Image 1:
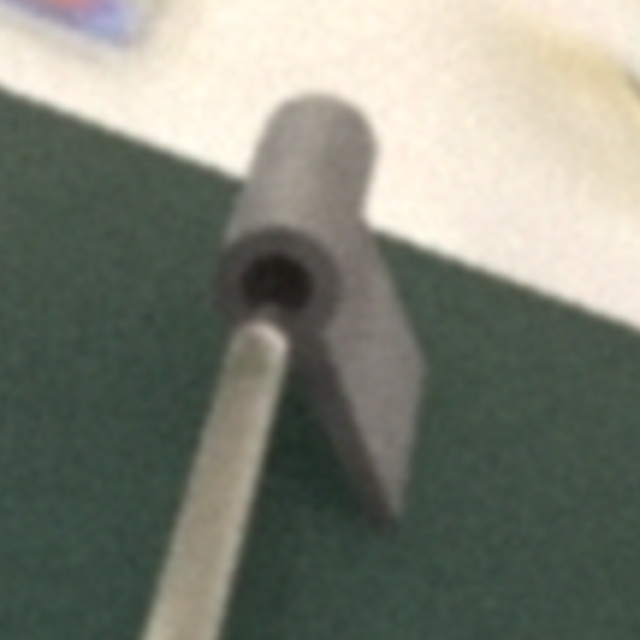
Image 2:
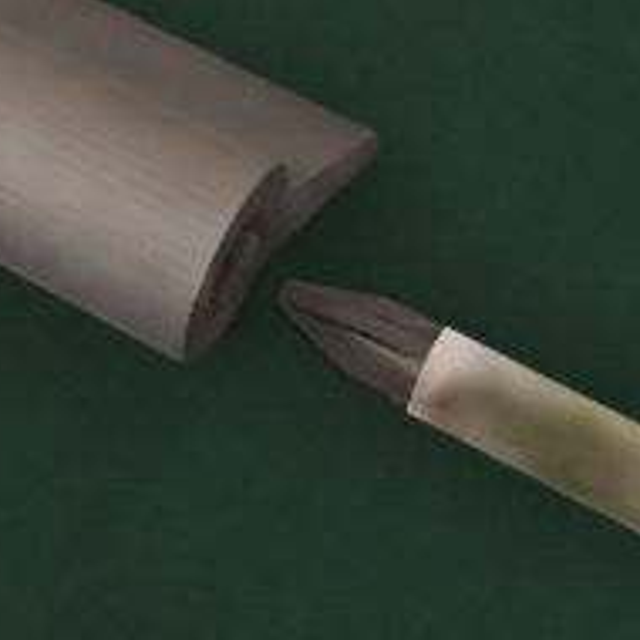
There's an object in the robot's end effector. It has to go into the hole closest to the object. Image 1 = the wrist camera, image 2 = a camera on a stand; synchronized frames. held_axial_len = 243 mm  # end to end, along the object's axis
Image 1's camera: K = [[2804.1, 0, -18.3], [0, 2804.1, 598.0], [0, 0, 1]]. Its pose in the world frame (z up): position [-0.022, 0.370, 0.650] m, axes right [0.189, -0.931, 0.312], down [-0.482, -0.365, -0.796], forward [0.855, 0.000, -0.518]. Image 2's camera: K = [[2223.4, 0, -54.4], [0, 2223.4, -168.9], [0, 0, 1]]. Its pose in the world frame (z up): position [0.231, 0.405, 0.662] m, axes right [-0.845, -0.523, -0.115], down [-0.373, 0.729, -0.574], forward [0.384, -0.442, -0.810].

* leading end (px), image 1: [269, 310]
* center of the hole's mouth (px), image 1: [277, 286]
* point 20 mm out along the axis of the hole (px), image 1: [254, 361]
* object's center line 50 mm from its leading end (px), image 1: [215, 533]
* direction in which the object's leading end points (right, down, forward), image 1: [0.19, -0.50, 0.85]
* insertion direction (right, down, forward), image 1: [0.20, -0.48, 0.86]
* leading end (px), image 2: [281, 295]
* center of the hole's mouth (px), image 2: [236, 263]
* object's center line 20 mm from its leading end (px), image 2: [582, 445]
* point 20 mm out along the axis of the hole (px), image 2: [532, 417]
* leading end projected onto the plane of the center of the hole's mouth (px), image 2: [237, 272]
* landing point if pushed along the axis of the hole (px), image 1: [272, 299]
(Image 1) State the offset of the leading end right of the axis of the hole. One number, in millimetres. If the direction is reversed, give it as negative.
0.0
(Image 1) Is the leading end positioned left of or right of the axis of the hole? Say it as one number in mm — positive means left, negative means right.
0.0
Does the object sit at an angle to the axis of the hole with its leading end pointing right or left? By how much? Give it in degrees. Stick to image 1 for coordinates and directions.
left, 1 degree
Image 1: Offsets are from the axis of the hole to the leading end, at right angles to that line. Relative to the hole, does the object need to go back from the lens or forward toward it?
Forward toward the lens, 1.6 mm.
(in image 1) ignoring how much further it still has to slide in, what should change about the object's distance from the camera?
make it closer
